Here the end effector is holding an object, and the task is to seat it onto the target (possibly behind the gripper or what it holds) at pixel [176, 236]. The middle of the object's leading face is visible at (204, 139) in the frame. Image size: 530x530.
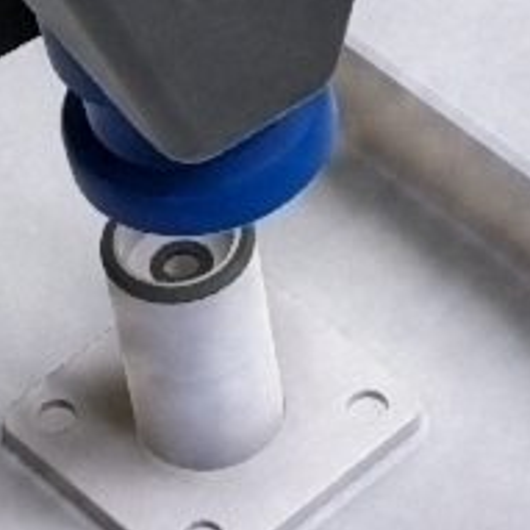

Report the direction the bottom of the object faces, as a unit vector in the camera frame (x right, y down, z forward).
[0.19, 0.67, 0.72]
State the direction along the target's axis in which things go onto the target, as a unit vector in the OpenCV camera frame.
[0.13, 0.67, 0.73]
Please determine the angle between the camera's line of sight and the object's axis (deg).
44°
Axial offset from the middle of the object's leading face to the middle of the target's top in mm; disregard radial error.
11.8 mm
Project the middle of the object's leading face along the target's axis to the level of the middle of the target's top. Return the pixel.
(230, 287)
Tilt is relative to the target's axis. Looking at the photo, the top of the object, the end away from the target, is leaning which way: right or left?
left
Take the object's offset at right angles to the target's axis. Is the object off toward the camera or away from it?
toward
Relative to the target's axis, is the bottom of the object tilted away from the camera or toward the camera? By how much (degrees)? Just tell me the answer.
Toward, 1°
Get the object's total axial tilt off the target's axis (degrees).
4°
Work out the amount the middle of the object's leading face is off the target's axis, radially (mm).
4.8 mm
